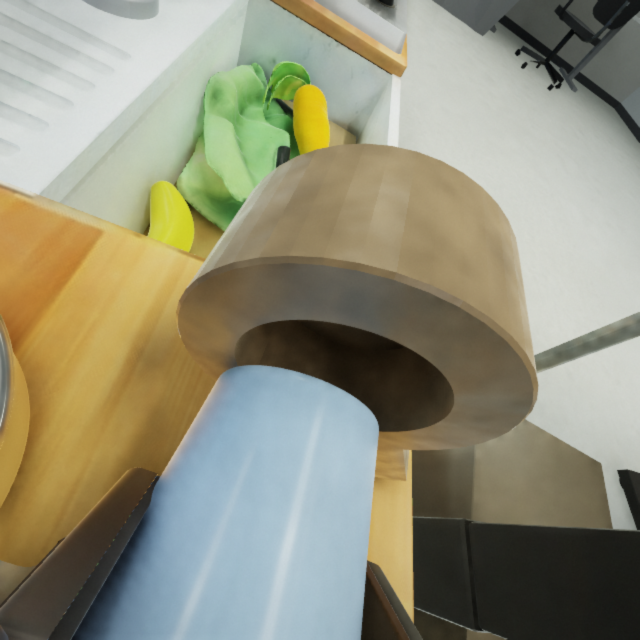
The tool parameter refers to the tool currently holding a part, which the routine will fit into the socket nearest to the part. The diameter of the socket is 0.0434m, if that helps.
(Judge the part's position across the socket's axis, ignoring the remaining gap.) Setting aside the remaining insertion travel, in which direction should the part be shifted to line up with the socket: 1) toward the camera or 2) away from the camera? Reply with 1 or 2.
1

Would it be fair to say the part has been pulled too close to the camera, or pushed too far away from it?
pushed

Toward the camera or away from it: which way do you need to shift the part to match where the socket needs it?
Toward

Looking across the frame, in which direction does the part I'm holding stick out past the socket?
To the left.

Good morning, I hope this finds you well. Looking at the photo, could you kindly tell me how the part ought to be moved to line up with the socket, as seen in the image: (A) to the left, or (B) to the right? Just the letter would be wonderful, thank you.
B
